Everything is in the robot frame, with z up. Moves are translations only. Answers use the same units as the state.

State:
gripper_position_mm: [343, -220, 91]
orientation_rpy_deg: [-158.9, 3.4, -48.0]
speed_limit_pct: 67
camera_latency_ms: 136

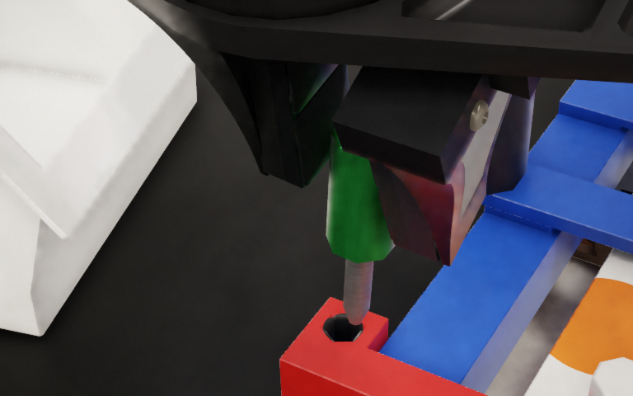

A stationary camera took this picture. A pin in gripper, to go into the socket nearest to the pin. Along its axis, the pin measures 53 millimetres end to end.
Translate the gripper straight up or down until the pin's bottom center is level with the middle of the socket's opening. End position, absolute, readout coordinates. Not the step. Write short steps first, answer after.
Now at [343, -220, 91]
Move by [0, 0, -10]
x: 343 + 0 = 343
y: -220 + 0 = -220
z: 91 - 10 = 81
Final answer: [343, -220, 81]

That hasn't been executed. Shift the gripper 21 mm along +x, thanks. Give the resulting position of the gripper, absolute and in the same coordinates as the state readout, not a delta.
[364, -220, 91]

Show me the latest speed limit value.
67%
